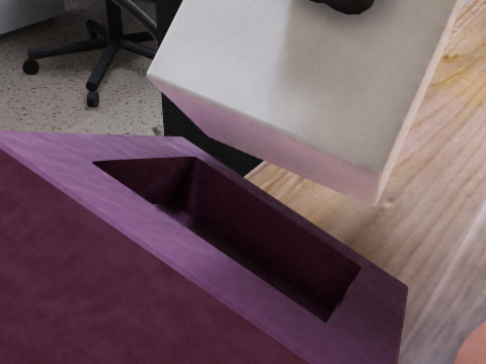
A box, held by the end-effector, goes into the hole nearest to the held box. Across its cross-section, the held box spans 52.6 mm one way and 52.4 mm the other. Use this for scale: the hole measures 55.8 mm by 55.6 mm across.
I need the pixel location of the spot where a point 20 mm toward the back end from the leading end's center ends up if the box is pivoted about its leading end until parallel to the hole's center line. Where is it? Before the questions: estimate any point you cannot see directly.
(320, 80)

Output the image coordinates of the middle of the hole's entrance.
(248, 222)

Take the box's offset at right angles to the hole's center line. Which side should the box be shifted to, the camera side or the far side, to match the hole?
The camera side, 7.8 mm.

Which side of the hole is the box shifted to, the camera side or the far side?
The far side, 7.8 mm.

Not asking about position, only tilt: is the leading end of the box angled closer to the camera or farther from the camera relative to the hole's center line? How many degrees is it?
16° closer

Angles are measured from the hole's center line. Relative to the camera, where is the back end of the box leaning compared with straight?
Away from the camera

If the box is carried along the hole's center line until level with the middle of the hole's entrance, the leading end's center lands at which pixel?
(241, 209)

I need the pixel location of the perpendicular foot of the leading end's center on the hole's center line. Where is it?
(285, 162)

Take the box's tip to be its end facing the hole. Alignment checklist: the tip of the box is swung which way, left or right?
right

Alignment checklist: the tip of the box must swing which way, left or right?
left

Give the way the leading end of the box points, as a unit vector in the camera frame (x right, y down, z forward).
[-0.41, 0.91, -0.13]

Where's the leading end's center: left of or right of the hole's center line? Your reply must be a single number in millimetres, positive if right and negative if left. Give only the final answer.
-3.0

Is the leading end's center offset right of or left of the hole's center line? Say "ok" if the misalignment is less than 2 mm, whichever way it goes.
left

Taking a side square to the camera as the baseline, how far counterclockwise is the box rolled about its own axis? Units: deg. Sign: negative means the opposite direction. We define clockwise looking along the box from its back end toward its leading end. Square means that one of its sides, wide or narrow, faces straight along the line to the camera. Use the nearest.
-12

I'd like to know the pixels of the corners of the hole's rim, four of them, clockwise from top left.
(88, 161), (195, 156), (362, 267), (329, 325)

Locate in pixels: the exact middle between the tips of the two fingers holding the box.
(329, 58)

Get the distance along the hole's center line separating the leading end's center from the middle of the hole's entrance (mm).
16.5

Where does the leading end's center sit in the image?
(276, 152)

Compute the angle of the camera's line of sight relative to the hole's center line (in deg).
75

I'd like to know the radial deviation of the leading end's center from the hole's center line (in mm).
8.3
